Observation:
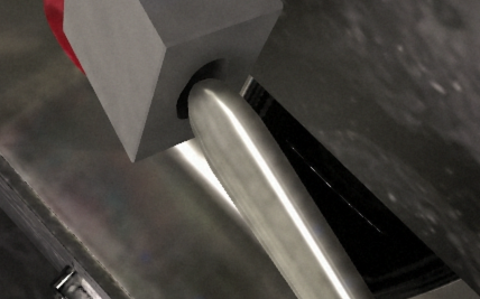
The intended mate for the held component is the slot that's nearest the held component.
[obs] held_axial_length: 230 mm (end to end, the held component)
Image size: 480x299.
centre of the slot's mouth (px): (201, 90)
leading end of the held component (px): (195, 85)
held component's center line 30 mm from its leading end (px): (290, 229)
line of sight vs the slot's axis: 70°
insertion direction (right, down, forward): [-0.49, -0.82, 0.30]
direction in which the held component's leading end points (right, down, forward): [-0.54, -0.80, 0.27]
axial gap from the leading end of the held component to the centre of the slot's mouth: 1.7 mm
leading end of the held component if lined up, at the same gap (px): (205, 98)
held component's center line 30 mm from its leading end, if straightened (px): (281, 234)
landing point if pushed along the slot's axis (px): (190, 77)
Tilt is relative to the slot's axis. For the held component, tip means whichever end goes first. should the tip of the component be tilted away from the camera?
yes
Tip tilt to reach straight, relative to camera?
2° away from the camera.
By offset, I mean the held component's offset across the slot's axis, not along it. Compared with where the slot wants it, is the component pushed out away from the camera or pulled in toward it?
Pulled in
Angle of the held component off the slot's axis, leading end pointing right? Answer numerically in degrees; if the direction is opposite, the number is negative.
-3
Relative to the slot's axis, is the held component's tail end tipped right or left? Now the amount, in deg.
right, 3°
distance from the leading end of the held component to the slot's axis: 8.7 mm
